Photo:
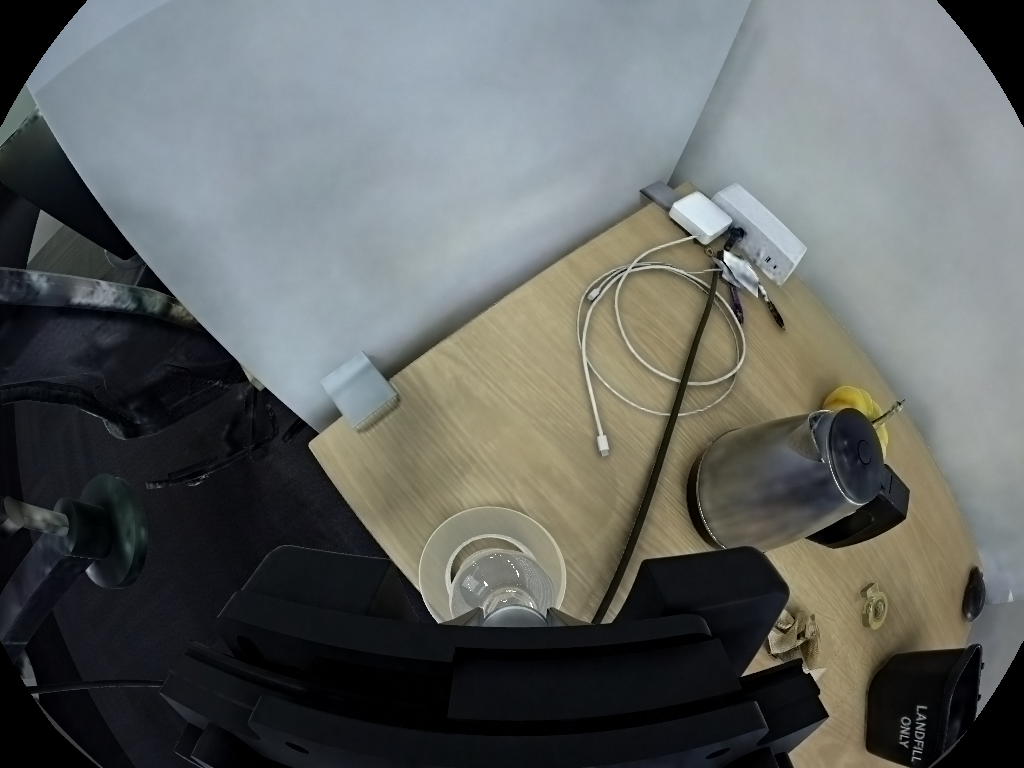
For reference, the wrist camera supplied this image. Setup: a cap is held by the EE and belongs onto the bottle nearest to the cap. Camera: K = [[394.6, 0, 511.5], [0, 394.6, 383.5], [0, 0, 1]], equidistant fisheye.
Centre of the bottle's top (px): [511, 615]
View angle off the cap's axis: 8°
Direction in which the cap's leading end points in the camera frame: [0.01, 0.48, 0.88]
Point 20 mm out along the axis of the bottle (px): [516, 623]
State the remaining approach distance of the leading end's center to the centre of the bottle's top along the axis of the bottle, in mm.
Hard to tell when looking along the axis: probably 21 to 41 mm. A look from the side would settle it.
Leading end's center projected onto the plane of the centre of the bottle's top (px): [507, 622]
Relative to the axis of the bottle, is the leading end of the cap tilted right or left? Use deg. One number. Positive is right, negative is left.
6
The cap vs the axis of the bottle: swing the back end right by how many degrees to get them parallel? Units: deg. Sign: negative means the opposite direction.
6
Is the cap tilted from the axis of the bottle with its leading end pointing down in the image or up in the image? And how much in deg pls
Down, 5°
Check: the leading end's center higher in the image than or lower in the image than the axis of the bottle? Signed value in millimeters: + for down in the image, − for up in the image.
3.3
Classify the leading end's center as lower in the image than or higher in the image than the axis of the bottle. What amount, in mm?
Lower, 3.3 mm
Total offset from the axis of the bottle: 3.9 mm
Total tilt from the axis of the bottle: 8°
